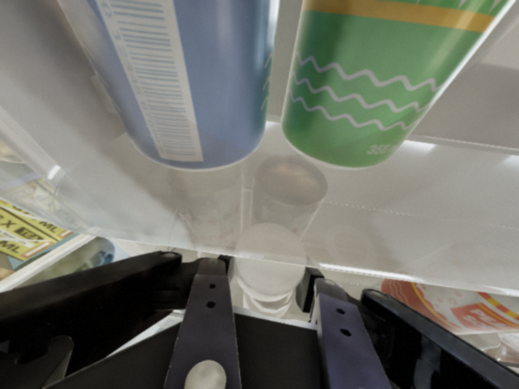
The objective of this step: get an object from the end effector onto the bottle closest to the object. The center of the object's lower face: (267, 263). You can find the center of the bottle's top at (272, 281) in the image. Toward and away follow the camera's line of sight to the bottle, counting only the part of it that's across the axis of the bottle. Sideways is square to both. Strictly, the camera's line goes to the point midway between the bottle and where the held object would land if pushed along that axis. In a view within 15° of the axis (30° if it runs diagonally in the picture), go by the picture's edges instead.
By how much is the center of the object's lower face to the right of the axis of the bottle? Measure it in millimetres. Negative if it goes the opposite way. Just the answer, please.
-8.4

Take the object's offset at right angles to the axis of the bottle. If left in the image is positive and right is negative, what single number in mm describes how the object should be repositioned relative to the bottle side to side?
-8.4 mm

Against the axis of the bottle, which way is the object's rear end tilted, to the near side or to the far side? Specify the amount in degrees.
Near side, 3 deg

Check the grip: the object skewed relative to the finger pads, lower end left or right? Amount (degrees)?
Can't tell exactly from this view: somewhere between 25 deg left and 5 deg right. A closer look or another angle would help.

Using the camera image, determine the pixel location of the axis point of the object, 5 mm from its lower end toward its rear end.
(267, 261)

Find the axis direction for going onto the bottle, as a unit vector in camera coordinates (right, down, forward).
[-0.10, 0.68, 0.73]

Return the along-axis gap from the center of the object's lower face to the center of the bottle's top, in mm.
31.2 mm

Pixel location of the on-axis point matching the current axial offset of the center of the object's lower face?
(279, 267)

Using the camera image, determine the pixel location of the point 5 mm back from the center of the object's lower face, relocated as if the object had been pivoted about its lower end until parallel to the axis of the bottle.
(268, 260)

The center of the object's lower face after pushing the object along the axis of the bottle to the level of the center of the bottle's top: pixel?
(262, 278)
